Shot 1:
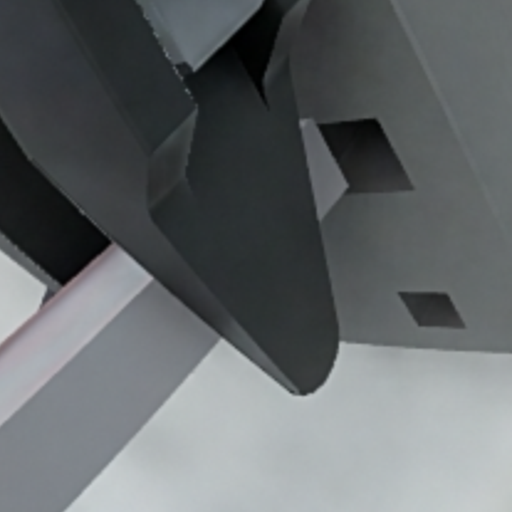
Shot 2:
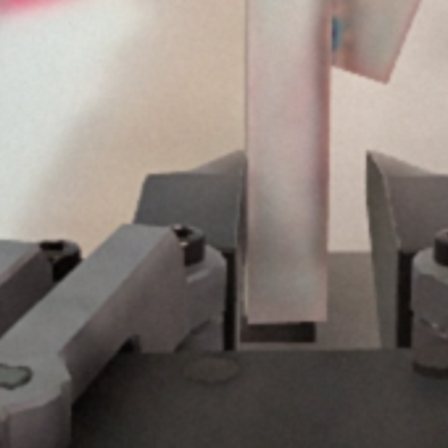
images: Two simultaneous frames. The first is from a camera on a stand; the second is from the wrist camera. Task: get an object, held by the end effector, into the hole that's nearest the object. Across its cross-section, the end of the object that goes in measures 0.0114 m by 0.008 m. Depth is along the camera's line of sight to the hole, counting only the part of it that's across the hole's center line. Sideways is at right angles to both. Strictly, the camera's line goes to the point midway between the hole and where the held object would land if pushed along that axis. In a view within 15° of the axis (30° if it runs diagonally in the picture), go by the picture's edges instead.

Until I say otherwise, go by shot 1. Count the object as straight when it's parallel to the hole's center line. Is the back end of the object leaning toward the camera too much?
Yes

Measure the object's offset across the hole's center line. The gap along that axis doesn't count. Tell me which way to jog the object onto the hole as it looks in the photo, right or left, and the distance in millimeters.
Right, 4.7 millimeters

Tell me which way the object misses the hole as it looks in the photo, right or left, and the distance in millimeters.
Left, 4.7 millimeters

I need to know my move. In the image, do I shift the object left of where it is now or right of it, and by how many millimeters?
Right of it, 4.7 mm

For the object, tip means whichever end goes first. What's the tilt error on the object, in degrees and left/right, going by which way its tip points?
5° right

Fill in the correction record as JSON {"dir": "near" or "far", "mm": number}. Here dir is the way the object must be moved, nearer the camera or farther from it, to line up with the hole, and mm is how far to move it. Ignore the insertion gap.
{"dir": "far", "mm": 1.1}

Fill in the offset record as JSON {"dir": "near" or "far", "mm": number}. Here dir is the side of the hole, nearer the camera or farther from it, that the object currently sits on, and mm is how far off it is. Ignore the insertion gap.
{"dir": "near", "mm": 1.1}

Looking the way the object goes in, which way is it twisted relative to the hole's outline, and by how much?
Counterclockwise, 4°

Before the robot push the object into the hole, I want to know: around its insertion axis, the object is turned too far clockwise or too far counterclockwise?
Too far counterclockwise

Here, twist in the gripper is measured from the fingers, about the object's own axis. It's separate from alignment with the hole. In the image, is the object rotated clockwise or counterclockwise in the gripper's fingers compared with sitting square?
counterclockwise

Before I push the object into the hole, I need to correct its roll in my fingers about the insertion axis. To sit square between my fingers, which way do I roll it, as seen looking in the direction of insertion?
Clockwise

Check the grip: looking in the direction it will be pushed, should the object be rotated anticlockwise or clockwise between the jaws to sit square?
It should be rotated clockwise between the jaws.
